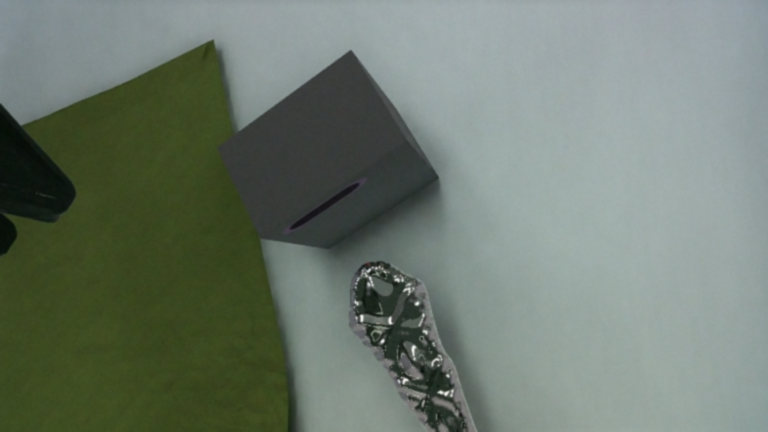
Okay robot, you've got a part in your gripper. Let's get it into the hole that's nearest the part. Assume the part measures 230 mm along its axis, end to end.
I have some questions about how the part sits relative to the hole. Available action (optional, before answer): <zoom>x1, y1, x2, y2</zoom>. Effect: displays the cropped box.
<zoom>180, 62, 550, 432</zoom>
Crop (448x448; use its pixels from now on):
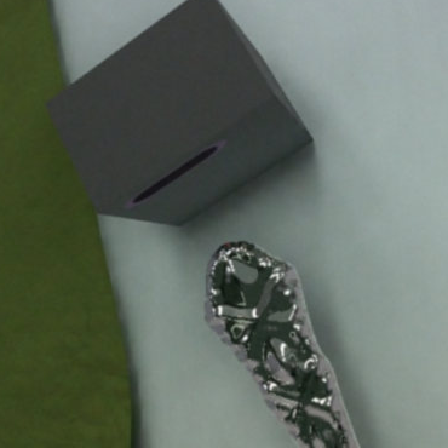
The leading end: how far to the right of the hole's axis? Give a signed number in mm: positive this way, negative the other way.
2.2
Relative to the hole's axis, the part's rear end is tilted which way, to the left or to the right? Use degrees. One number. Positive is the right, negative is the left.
1
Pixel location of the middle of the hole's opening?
(174, 175)
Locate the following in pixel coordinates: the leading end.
(222, 245)
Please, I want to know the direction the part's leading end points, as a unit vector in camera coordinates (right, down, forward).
[-0.49, -0.84, 0.24]
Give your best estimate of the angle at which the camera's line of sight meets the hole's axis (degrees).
70
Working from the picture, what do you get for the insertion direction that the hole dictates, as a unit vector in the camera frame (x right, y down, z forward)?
[-0.48, -0.84, 0.26]
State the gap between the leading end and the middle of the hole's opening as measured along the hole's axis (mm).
22.2
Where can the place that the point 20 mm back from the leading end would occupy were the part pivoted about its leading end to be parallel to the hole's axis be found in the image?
(261, 318)
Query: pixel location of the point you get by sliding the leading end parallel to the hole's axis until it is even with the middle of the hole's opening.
(182, 171)
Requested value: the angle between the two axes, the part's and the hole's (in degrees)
2
